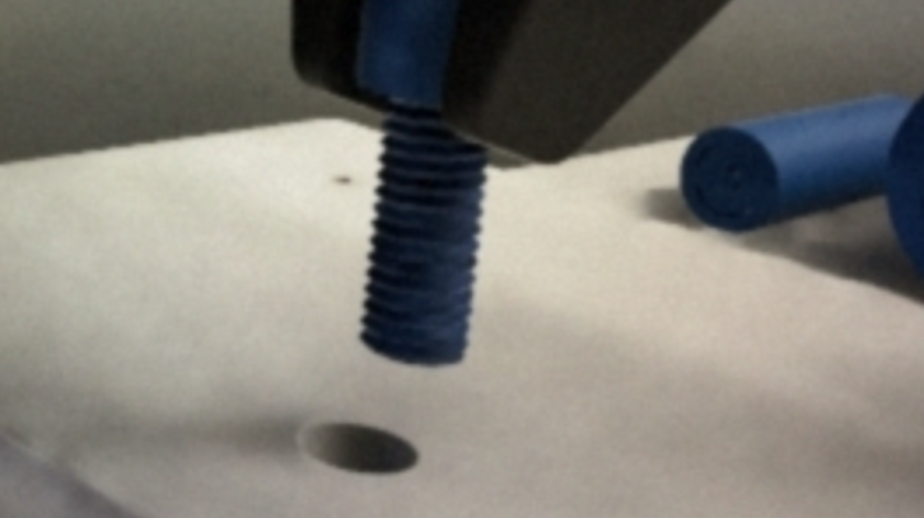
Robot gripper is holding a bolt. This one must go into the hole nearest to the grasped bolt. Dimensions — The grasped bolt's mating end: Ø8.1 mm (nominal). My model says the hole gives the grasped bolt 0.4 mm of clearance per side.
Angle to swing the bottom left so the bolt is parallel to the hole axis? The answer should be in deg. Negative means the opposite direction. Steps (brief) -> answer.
Bottom at (412,348)
20 mm back along its center line: (440,96)
If it were straight, that would be at (445,97)
The difference has a component of 4.7 px left
At about 13.84 px/mm, that's 4.7 / 13.84 = 0.3 mm
Its tail end leans asin(0.3 / 20) = 1° that way, so its bottom points right
Final answer: 1
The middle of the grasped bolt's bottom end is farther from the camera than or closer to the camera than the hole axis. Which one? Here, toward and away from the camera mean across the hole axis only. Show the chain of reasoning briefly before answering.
Bottom at (412,348), hole at (357,446)
Gap along the axis ≈ 7.8 mm
Pushed straight in, it lands at (399,442)
Its miss has a component of 11.1 px farther from the camera
Scale that way ≈ 5.08 px/mm
Offset = 11.1 / 5.08 = 2.2 mm
Final answer: Farther
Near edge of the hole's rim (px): (353,470)
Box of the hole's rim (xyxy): [298, 422, 416, 471]
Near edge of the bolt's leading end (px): (410,366)
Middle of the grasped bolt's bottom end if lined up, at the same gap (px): (369,351)
